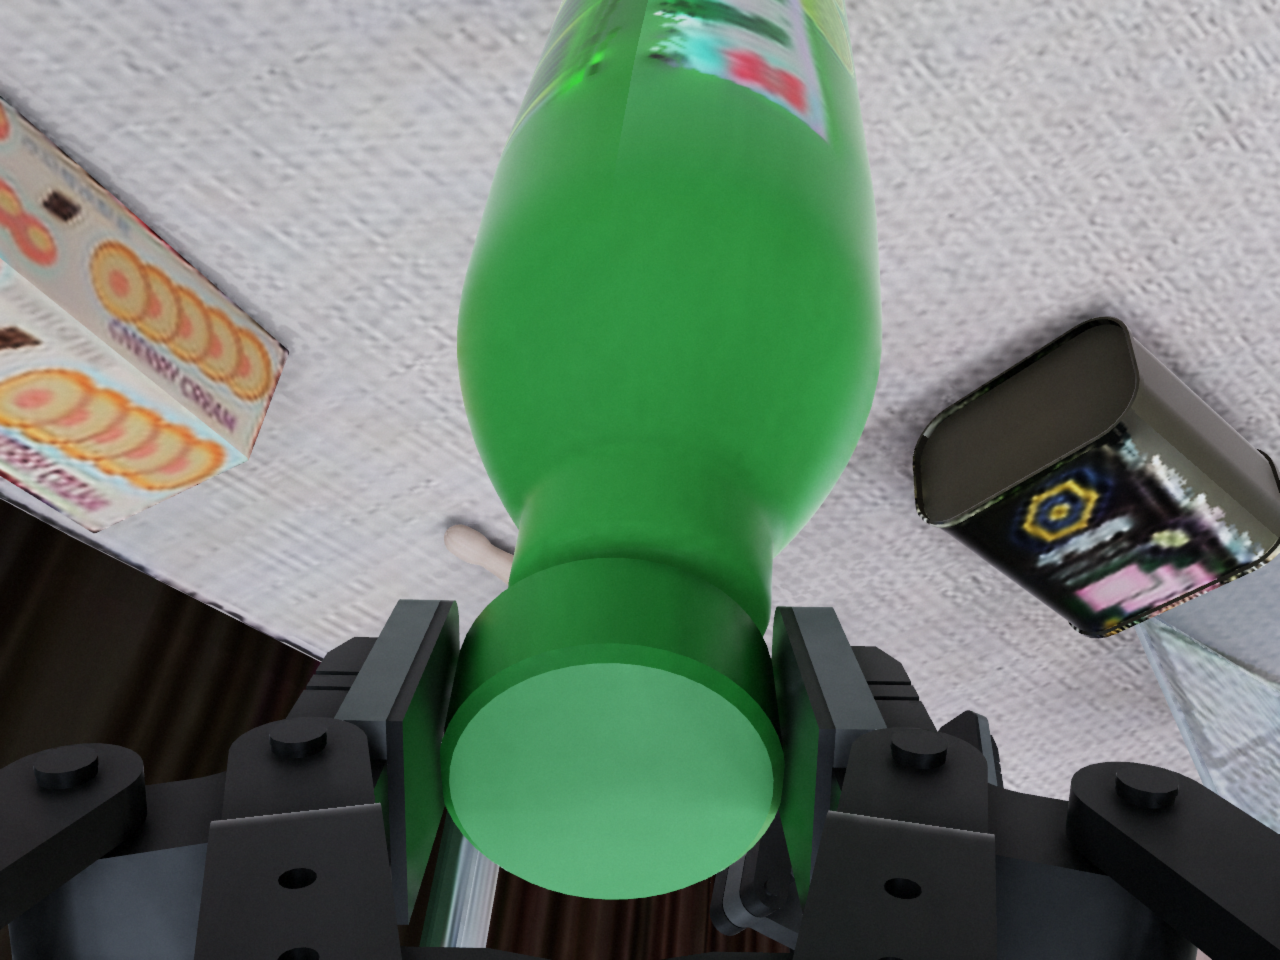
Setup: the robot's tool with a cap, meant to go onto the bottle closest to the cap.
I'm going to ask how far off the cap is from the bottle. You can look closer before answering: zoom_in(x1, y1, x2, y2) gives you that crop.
zoom_in(330, 350, 830, 850)
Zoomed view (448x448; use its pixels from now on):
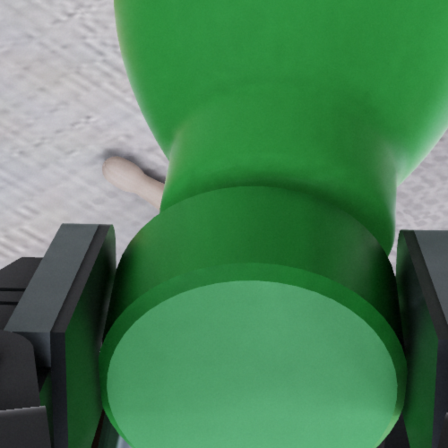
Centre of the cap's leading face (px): [255, 302]
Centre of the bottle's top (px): [275, 241]
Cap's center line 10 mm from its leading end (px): [253, 352]
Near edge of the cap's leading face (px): [266, 186]
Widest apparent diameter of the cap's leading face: 285 px
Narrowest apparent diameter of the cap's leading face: 218 px
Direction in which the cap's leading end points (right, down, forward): [0.01, -0.52, 0.85]
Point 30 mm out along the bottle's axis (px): [252, 435]
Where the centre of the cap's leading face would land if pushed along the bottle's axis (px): [261, 257]

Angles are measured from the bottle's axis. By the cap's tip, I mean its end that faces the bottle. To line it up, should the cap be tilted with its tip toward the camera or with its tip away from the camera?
Tilt it 16° with its tip toward the camera.

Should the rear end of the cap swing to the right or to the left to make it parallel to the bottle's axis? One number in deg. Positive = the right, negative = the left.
-3

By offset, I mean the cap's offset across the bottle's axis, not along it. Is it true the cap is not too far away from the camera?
No

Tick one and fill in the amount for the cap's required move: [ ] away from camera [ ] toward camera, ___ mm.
Toward camera, 4.2 mm
